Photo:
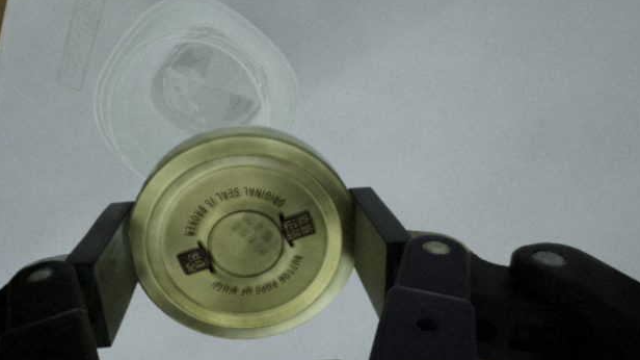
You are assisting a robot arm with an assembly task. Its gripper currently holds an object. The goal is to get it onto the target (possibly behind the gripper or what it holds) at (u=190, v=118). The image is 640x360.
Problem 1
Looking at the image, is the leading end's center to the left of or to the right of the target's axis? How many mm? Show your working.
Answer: Leading end at [244, 229], target at [190, 118]
Gap along the axis ≈ 26.3 mm
Pushed straight on, it lands at [243, 201]
Its miss has a component of 50.7 px to the right
Scale that way ≈ 2.83 px/mm
Offset = 50.7 / 2.83 = 17.9 mm
So: right, 17.9 mm
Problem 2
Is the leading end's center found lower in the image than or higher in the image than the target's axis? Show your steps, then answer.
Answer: Leading end at [244, 229], target at [190, 118]
Gap along the axis ≈ 26.3 mm
Pushed straight on, it lands at [243, 201]
Its miss has a component of 83.0 px toward the bottom of the picture
Scale that way ≈ 2.75 px/mm
Offset = 83.0 / 2.75 = 30.2 mm
So: lower
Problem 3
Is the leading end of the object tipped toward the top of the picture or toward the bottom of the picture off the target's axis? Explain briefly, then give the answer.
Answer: Leading end at [244, 229]
10 mm back along its center line: [245, 245]
If it were straight, that would be at [245, 243]
The difference has a component of 2.4 px toward the bottom of the picture
At about 3.25 px/mm, that's 2.4 / 3.25 = 0.7 mm
Its rear end leans asin(0.7 / 10) = 4° that way, so its leading end points toward the top of the picture
So: up
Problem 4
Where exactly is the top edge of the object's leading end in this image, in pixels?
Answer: [243, 123]
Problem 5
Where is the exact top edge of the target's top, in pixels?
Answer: [185, 30]
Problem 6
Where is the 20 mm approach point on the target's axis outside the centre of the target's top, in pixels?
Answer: [182, 128]
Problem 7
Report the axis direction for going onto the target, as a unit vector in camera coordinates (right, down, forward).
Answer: [-0.06, -0.28, 0.96]
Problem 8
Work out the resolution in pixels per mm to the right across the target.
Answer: 2.9
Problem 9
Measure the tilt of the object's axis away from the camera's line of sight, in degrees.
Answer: 27°
